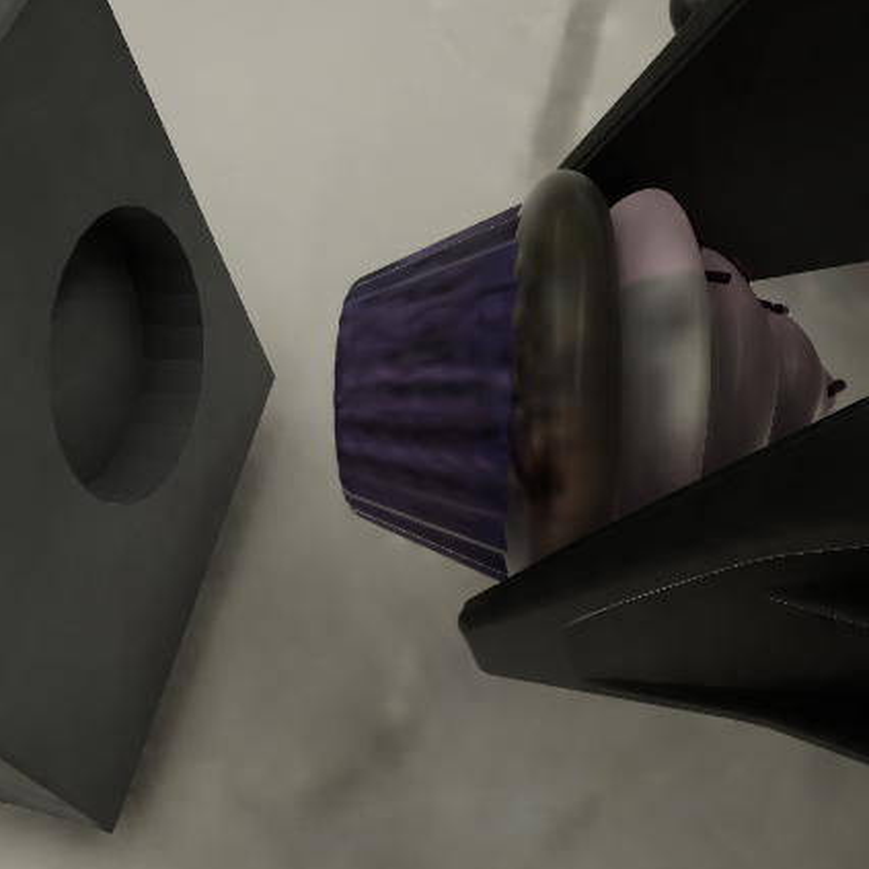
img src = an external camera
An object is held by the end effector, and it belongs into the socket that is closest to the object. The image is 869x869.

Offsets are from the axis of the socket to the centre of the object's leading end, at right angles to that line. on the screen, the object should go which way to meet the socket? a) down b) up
b
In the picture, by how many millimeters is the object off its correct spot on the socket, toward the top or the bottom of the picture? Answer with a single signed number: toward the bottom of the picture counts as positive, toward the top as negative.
+3.7 mm
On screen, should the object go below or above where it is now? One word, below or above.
above
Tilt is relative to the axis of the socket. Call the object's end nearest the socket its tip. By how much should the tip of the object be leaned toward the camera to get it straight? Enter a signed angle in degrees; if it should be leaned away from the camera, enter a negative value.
-10°
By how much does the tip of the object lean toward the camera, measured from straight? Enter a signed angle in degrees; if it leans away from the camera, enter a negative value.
10°
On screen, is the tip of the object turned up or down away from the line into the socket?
down
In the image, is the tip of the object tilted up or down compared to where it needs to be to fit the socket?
down
